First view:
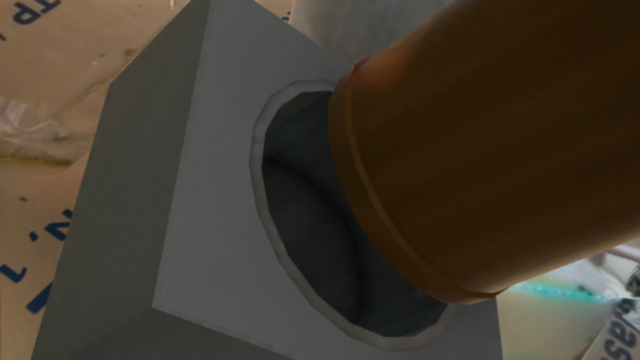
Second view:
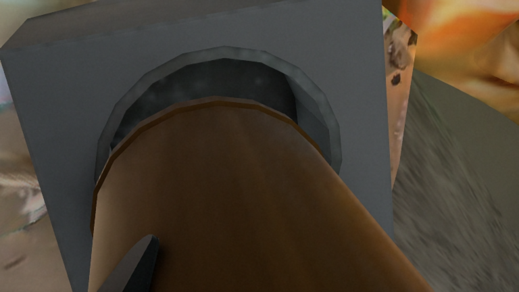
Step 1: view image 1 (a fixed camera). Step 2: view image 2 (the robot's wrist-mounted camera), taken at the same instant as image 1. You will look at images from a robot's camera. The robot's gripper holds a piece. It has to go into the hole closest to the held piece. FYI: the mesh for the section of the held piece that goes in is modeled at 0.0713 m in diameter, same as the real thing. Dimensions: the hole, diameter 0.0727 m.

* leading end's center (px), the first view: (419, 180)
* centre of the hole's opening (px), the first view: (368, 206)
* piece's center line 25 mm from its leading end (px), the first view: (496, 139)
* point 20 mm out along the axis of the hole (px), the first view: (424, 176)
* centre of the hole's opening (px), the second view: (223, 169)
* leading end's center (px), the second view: (213, 206)
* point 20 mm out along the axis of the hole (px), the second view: (235, 196)
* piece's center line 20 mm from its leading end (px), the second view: (224, 239)
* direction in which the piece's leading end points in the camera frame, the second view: [-0.21, -0.36, 0.91]
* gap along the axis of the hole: 13 mm
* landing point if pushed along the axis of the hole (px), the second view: (207, 187)
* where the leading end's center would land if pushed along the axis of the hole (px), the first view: (384, 200)
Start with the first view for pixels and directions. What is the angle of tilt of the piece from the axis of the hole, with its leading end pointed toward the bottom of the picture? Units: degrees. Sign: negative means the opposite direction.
0
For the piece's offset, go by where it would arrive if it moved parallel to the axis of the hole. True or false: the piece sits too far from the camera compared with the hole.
True
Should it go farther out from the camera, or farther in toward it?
Farther in toward the camera, 8 mm.
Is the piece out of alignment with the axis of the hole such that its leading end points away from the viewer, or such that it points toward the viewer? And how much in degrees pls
1 degree toward
